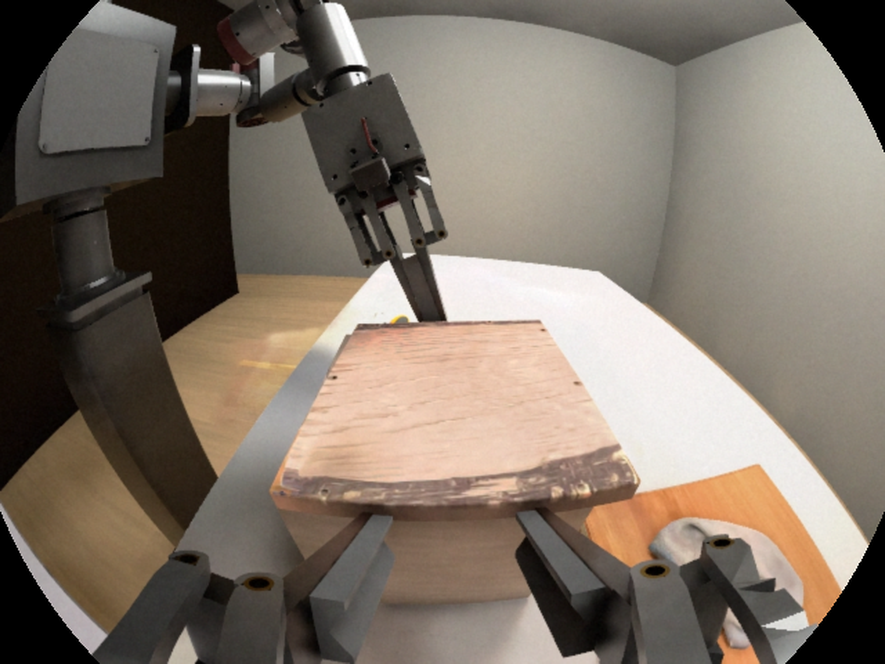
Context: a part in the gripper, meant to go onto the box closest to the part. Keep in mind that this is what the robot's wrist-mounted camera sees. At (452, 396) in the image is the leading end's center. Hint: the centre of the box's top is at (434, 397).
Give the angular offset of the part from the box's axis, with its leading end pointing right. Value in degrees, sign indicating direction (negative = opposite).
5
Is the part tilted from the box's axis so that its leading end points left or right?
right
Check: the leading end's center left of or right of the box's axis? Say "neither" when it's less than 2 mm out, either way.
right
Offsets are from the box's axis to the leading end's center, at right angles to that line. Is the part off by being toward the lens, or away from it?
Toward the lens, 9.2 mm.
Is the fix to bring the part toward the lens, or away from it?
Away from the lens, 9.2 mm.
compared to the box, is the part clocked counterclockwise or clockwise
clockwise
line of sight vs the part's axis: 54°
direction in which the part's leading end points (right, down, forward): [0.03, 0.91, 0.41]
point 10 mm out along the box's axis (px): (435, 384)
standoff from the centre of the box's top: 8.5 mm
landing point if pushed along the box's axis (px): (451, 408)
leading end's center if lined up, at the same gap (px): (435, 386)
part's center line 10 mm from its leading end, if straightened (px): (453, 382)
